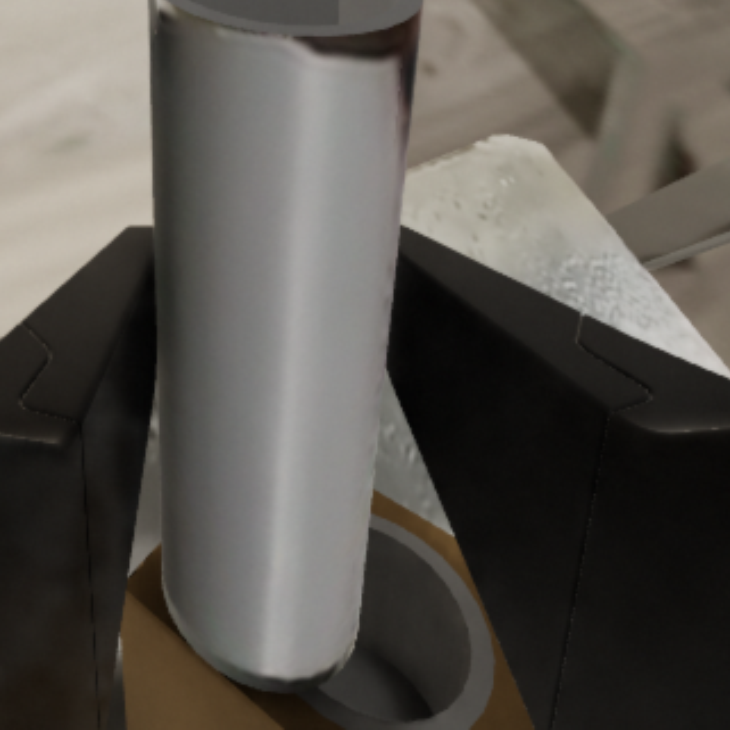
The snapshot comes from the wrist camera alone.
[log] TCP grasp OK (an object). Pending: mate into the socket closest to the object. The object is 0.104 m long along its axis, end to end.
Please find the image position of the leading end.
[256, 592]
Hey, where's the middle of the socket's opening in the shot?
[359, 608]
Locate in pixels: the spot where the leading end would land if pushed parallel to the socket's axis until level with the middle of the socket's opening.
[255, 597]
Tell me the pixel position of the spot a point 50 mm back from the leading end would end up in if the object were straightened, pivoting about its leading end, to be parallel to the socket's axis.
[261, 338]
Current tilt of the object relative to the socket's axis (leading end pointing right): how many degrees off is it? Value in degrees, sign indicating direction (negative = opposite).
-1
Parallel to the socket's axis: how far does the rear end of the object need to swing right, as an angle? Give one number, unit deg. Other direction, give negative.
-1
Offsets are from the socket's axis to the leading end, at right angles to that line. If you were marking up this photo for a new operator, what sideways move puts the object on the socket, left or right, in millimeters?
Right, 17 mm
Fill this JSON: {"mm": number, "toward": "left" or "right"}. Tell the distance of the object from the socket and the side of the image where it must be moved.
{"mm": 17, "toward": "right"}
